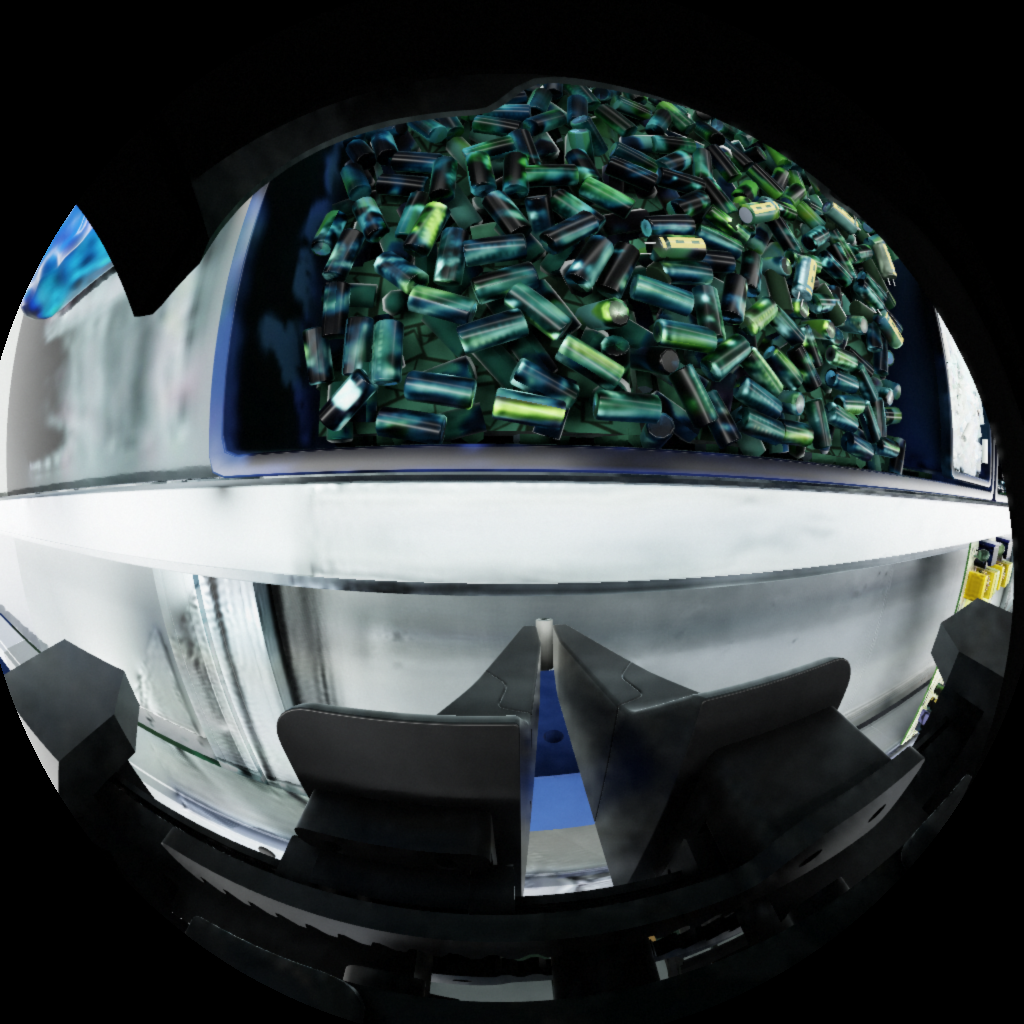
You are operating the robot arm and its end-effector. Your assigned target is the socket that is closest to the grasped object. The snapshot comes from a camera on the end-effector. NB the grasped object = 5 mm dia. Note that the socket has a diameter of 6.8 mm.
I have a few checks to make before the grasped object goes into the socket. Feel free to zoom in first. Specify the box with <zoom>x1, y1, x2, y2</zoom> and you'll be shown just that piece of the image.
<zoom>470, 590, 670, 790</zoom>
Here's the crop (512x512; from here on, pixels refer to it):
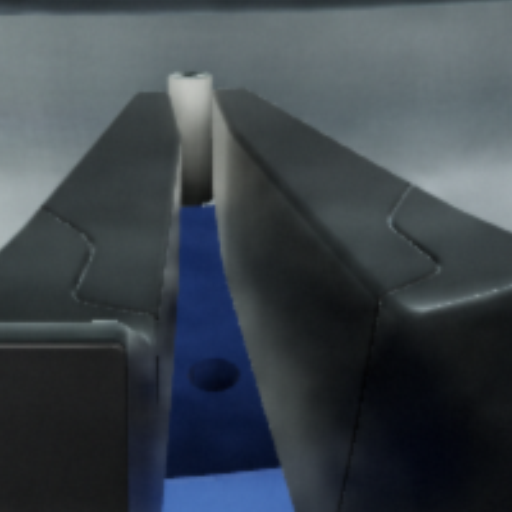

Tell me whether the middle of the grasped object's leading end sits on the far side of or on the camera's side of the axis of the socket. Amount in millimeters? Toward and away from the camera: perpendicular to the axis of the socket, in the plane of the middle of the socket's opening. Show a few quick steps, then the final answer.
Leading end at (192, 199), socket at (213, 374)
Gap along the axis ≈ 28.8 mm
Pushed straight in, it lands at (192, 377)
Its miss has a component of 2.3 px towards the camera
Scale that way ≈ 4.97 px/mm
Offset = 2.3 / 4.97 = 0.5 mm
So: camera's side, 0.5 mm

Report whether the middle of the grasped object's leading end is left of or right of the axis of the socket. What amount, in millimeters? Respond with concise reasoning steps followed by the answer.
Leading end at (192, 199), socket at (213, 374)
Gap along the axis ≈ 28.8 mm
Pushed straight in, it lands at (192, 377)
Its miss has a component of 21.1 px left
Scale that way ≈ 7.72 px/mm
Offset = 21.1 / 7.72 = 2.7 mm
So: left, 2.7 mm

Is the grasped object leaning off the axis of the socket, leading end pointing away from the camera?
no
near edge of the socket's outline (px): (213, 391)
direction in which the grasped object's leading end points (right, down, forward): [0.03, 0.99, -0.13]
